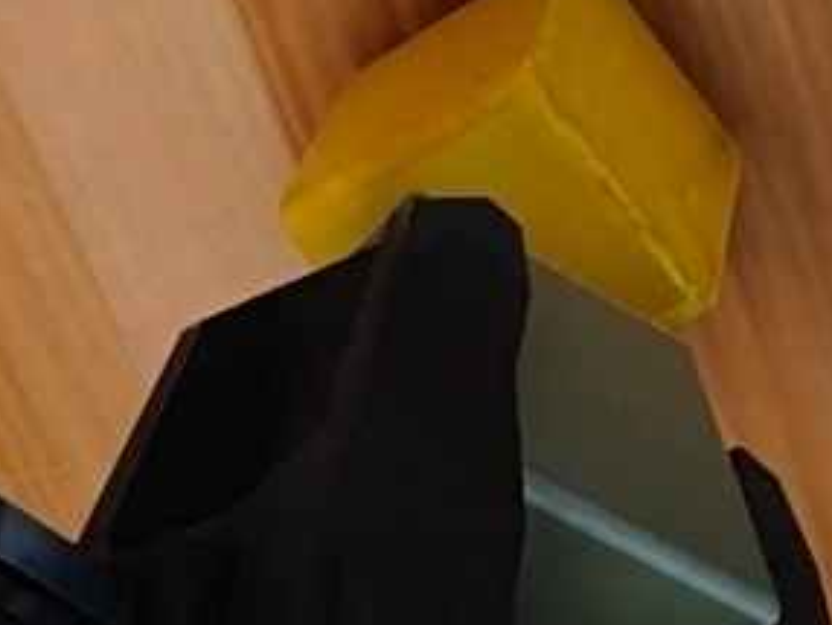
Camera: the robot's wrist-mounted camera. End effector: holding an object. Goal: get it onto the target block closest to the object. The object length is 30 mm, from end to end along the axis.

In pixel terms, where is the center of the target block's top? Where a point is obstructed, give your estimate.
(487, 267)
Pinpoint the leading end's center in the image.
(443, 382)
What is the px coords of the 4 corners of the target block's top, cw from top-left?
(268, 222), (525, 70), (715, 314), (453, 440)
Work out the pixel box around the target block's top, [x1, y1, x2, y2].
[268, 70, 715, 440]
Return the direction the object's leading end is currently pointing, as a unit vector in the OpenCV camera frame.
[-0.07, -0.57, 0.82]
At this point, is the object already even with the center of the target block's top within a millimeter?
No
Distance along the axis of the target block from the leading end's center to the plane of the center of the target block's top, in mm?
18.0 mm
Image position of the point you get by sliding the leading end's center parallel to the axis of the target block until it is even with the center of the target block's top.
(487, 263)
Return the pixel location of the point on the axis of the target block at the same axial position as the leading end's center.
(443, 386)
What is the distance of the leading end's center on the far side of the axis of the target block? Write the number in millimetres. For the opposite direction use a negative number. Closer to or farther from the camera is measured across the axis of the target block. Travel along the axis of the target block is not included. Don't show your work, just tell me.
-0.4
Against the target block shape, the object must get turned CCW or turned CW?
CW
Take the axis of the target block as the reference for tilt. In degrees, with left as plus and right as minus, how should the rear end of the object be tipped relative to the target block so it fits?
+19°
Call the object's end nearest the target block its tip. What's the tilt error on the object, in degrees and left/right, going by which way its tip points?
19° left
